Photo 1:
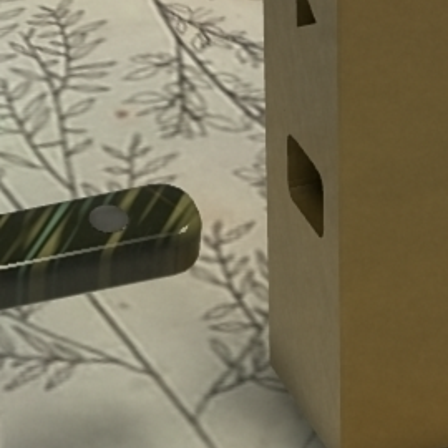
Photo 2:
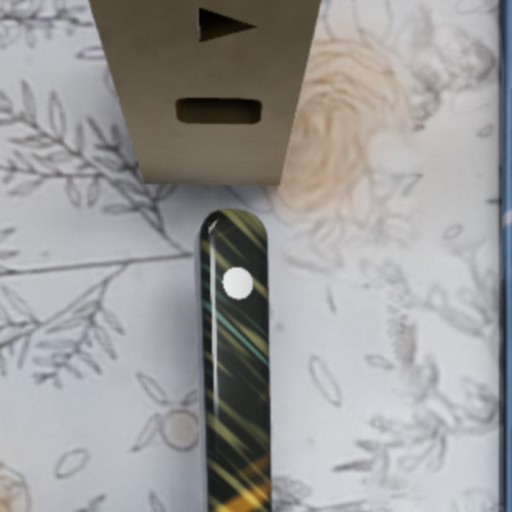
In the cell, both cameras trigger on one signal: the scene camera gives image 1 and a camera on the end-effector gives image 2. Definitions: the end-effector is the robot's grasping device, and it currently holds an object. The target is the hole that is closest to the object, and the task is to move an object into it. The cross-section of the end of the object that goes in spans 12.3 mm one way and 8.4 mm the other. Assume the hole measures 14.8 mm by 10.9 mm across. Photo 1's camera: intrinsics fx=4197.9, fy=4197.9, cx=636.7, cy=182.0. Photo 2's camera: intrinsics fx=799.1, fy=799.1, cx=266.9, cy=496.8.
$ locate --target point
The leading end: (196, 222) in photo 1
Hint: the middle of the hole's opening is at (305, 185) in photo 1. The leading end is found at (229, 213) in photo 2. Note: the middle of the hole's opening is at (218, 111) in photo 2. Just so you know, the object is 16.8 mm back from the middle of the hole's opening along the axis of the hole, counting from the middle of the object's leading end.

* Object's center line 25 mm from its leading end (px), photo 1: (24, 257)
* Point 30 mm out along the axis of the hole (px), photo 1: (101, 224)
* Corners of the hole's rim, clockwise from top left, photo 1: (286, 127), (323, 176), (323, 243), (287, 194)
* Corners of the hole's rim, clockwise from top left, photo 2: (174, 97), (263, 98), (260, 124), (177, 123)
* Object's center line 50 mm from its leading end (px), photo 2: (236, 494)
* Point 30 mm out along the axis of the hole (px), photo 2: (220, 287)
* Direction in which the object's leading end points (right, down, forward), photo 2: [-0.02, -1.00, -0.07]
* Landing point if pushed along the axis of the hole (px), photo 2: (228, 115)
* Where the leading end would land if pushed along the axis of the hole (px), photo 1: (309, 200)

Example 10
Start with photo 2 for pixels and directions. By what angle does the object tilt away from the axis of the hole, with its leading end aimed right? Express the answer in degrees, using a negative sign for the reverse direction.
-1

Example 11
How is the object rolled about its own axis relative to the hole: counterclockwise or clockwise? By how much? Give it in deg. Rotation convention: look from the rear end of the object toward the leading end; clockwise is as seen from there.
Clockwise, 14°

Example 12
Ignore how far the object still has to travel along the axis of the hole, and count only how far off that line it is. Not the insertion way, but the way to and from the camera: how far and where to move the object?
1.6 mm closer to the camera

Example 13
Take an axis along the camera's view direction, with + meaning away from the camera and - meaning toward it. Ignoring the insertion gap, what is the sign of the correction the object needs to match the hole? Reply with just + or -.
-

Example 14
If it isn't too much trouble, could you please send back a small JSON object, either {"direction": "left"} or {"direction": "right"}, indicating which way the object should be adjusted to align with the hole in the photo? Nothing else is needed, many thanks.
{"direction": "left"}

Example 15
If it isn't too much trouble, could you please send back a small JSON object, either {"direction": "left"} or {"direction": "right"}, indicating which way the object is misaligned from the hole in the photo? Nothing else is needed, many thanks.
{"direction": "right"}

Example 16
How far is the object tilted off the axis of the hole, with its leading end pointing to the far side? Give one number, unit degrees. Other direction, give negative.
0

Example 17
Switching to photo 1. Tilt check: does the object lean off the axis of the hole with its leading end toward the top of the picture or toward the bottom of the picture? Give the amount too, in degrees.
0°

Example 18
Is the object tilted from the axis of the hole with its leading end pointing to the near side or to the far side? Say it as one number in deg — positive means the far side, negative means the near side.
1
